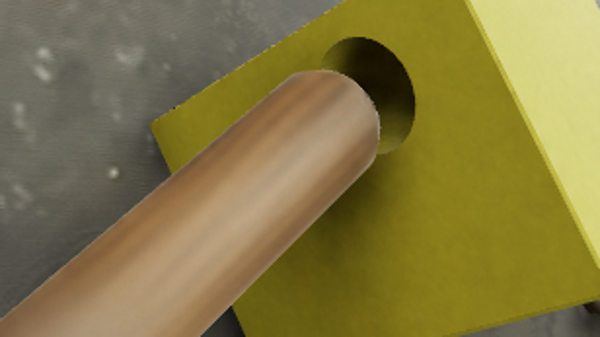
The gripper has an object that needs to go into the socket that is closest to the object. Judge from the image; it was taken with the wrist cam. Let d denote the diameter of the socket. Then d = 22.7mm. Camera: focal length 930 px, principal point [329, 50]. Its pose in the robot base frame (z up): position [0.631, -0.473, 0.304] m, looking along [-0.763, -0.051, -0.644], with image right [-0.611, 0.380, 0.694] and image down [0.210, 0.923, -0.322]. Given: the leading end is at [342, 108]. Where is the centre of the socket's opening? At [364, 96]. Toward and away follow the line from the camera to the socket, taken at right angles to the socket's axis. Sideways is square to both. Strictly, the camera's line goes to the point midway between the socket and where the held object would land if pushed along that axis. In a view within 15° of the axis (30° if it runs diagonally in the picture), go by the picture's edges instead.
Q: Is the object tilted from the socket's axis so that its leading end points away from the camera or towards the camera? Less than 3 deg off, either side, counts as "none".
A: towards

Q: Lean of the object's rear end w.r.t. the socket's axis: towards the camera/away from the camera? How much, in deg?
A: away, 8 deg

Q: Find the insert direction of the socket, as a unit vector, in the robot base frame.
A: [-1.00, 0.00, 0.00]

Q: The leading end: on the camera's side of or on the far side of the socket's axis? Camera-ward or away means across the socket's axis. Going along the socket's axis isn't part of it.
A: far side

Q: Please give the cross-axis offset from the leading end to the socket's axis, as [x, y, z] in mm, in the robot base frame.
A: [0.0, -0.6, 3.3]

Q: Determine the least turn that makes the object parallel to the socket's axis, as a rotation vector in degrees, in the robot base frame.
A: [0, -8, -15]

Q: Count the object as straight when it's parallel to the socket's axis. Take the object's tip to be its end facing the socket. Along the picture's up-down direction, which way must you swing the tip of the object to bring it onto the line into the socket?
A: Downward

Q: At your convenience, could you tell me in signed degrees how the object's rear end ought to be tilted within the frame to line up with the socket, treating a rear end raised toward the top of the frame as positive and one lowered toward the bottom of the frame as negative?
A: +15°

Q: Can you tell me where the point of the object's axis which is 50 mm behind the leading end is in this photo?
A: [153, 281]

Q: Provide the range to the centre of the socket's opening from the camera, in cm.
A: 17.4 cm

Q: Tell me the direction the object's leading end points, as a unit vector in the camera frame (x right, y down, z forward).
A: [0.58, -0.48, 0.66]

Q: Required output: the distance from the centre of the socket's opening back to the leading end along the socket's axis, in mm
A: 3.3 mm

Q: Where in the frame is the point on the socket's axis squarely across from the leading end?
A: [353, 100]

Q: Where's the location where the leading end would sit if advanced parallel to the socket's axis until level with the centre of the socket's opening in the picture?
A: [353, 104]
